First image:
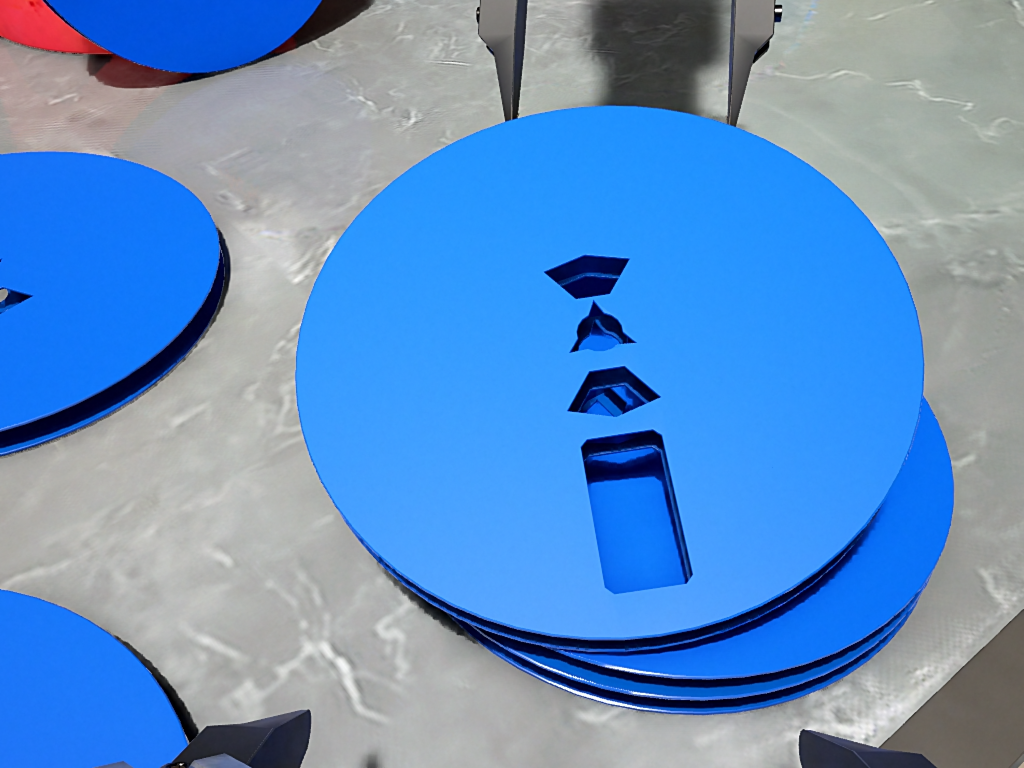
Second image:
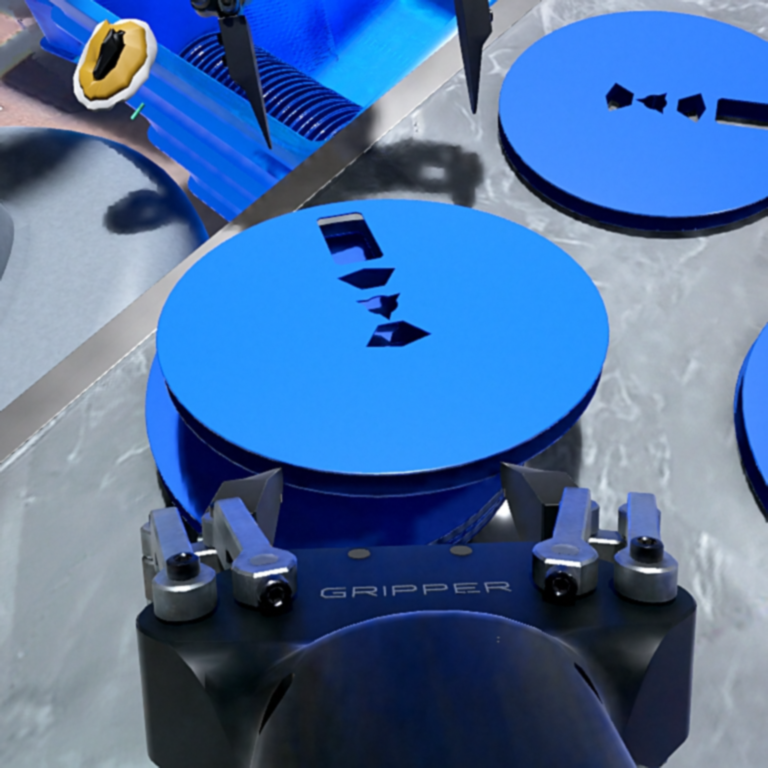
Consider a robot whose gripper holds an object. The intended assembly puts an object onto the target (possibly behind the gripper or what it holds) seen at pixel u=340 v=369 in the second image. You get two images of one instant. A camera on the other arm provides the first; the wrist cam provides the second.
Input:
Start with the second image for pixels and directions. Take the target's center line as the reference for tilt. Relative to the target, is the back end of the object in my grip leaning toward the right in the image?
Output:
Yes
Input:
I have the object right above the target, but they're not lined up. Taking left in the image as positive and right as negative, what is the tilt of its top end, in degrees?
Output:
-6°
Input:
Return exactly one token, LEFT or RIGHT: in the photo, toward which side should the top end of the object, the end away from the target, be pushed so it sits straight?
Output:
LEFT
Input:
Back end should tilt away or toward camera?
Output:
toward
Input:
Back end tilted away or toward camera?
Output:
away
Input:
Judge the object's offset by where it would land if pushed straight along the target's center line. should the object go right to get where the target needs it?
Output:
no
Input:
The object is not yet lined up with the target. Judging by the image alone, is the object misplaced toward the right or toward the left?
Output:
Toward the right
